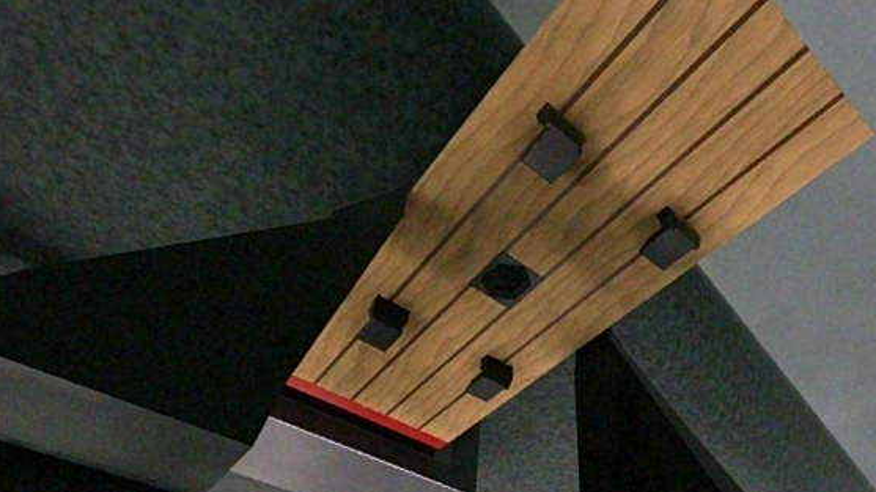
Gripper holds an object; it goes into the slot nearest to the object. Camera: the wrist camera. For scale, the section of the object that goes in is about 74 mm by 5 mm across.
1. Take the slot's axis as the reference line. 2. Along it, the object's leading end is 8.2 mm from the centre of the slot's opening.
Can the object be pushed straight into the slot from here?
Not yet. Shift the object 2 mm away from the viewer. Then push it straight in.
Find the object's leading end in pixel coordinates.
(361, 410)
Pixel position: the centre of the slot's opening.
(356, 415)
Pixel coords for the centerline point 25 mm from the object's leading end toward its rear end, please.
(395, 378)
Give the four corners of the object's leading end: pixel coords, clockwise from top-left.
(274, 365), (440, 437), (438, 449), (267, 377)
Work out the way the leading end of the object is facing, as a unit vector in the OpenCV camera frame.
[-0.63, 0.64, 0.43]
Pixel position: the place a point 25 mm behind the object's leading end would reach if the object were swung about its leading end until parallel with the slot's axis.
(395, 380)
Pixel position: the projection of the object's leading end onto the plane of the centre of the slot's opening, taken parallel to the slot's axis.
(352, 419)
